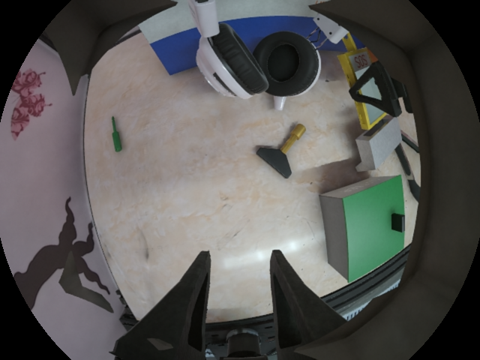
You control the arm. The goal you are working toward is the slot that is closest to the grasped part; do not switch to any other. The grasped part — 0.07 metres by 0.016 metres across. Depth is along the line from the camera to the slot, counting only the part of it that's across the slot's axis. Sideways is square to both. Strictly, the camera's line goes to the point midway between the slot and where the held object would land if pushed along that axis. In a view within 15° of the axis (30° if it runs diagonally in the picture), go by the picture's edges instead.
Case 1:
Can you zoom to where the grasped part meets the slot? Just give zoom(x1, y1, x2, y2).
zoom(260, 20, 410, 170)
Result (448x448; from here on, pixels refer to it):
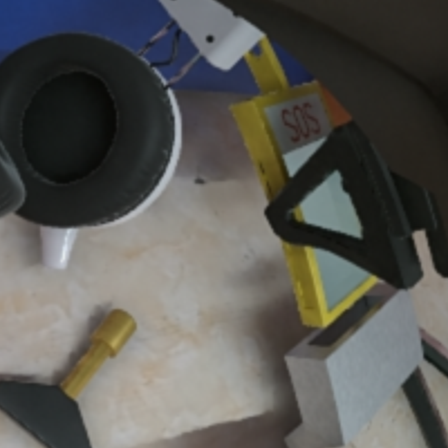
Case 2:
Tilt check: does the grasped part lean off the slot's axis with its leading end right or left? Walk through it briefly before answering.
Leading end at (342, 301)
50 mm back along its center line: (322, 216)
If it were straight, that would be at (314, 217)
The difference has a component of 7.7 px right
At about 1.68 px/mm, that's 7.7 / 1.68 = 4.6 mm
Its tail end leans asin(4.6 / 50) = 5° that way, so its leading end points left
=> Left
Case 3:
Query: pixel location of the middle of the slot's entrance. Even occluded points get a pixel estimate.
(348, 318)
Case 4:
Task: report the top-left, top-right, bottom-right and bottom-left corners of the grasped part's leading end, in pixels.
(301, 325), (357, 279), (378, 281), (324, 329)
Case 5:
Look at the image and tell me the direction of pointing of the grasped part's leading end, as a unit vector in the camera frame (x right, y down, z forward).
[0.49, 0.77, 0.41]
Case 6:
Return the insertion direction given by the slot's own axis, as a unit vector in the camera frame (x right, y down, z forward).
[0.51, 0.80, 0.31]
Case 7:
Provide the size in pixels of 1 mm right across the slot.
1.6
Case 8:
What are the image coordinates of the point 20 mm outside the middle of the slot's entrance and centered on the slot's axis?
(339, 285)
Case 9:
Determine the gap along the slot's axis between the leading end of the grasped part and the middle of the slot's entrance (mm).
9.5 mm
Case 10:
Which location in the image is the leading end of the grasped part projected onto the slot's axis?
(344, 303)
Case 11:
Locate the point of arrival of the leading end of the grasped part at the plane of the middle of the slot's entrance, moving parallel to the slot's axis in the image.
(347, 317)
